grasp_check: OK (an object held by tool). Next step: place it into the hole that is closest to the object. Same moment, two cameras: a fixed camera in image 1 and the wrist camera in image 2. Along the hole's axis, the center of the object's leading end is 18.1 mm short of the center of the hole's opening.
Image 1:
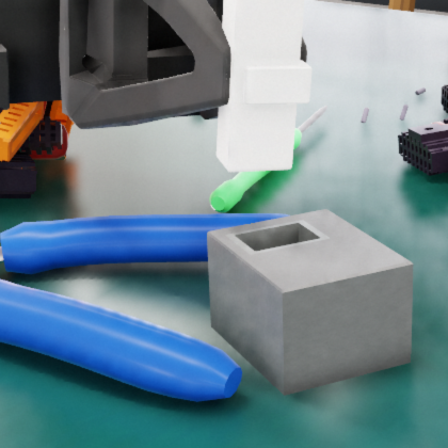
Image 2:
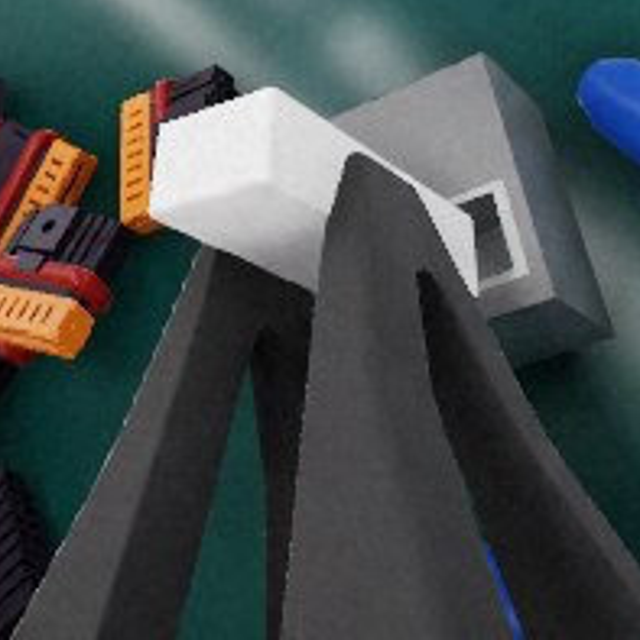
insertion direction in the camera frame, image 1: [0.01, 0.93, 0.38]
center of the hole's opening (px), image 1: (277, 236)
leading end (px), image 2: (423, 270)
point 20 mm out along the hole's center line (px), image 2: (393, 212)
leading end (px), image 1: (253, 164)
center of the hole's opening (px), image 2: (450, 248)

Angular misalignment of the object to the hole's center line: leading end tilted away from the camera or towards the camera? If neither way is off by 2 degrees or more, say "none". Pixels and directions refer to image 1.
none
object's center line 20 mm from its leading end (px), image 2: (345, 226)

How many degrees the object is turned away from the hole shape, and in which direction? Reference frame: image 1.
9° clockwise

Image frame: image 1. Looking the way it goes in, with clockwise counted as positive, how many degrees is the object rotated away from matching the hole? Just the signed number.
+9

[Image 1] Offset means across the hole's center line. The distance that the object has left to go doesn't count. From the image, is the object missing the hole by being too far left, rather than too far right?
Yes

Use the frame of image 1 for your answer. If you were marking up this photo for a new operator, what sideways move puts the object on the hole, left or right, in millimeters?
Right, 6 mm
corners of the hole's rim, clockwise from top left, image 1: (234, 235), (298, 222), (321, 238), (255, 251)
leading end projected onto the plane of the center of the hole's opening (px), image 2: (475, 298)
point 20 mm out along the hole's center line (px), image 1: (275, 165)

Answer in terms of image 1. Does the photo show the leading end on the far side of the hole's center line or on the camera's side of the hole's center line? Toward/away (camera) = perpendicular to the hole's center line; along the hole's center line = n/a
far side
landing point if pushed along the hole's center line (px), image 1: (255, 227)

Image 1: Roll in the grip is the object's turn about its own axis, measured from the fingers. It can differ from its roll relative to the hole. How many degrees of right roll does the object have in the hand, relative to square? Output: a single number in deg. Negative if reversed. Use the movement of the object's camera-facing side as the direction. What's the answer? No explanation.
-8

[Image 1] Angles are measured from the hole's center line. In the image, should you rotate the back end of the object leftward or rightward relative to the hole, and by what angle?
Leftward, 5°

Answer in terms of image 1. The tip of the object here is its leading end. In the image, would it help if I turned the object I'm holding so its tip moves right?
Yes

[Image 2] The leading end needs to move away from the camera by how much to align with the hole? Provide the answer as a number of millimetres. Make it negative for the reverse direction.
8

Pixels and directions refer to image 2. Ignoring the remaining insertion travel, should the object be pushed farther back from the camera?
Yes.
